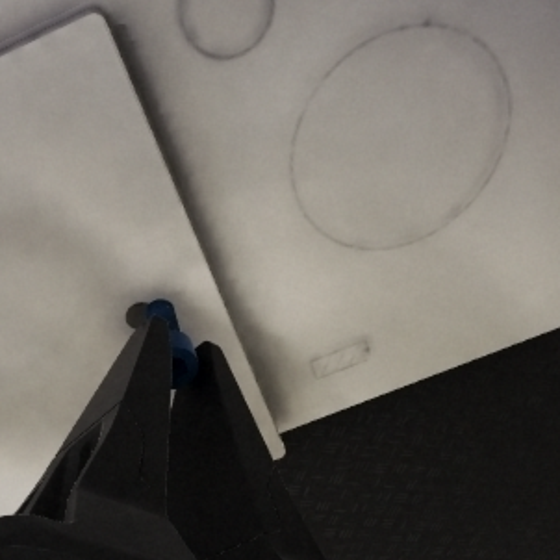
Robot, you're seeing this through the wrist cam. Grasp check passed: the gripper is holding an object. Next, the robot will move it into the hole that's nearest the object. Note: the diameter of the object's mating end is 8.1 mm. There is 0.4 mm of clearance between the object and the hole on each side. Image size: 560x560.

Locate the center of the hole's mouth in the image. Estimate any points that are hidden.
(141, 316)
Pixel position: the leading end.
(159, 310)
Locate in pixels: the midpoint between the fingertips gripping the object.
(171, 339)
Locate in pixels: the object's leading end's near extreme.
(157, 298)
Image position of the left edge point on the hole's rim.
(125, 319)
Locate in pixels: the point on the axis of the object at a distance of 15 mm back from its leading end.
(166, 339)
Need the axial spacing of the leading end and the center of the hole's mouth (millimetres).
1.3
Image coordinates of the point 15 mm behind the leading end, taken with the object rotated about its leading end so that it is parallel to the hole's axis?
(166, 340)
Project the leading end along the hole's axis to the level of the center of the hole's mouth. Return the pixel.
(159, 308)
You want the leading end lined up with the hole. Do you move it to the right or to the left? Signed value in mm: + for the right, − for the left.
-5.3
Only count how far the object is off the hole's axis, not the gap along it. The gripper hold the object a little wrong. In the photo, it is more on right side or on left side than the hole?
Right side
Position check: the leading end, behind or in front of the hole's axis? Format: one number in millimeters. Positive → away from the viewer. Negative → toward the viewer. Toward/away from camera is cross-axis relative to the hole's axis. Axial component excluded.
-1.7
